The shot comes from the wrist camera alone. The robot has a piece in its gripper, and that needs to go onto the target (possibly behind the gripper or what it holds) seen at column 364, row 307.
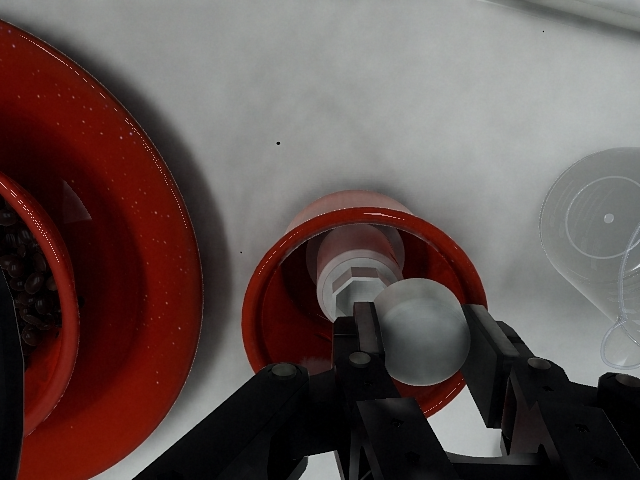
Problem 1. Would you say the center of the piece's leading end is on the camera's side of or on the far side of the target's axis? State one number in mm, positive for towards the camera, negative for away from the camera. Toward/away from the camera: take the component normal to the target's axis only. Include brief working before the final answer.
Leading end at (414, 323), target at (364, 307)
Gap along the axis ≈ 28.0 mm
Pushed straight on, it lands at (402, 292)
Its miss has a component of 4.5 px towards the camera
Scale that way ≈ 2.4 px/mm
Offset = 4.5 / 2.4 = 1.9 mm
Final answer: +1.9
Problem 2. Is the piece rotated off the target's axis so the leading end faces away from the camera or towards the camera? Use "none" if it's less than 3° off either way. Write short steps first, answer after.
Leading end at (414, 323)
10 mm back along its center line: (420, 337)
If it were straight, that would be at (420, 336)
The difference has a component of 0.5 px away from the camera
At about 2.91 px/mm, that's 0.5 / 2.91 = 0.2 mm
Its back end leans asin(0.2 / 10) = 1° that way, so its leading end points towards the camera
Final answer: none
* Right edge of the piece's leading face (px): (462, 311)
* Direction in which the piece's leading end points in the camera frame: [0.02, -0.28, 0.96]
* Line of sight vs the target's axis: 23°
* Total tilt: 1°
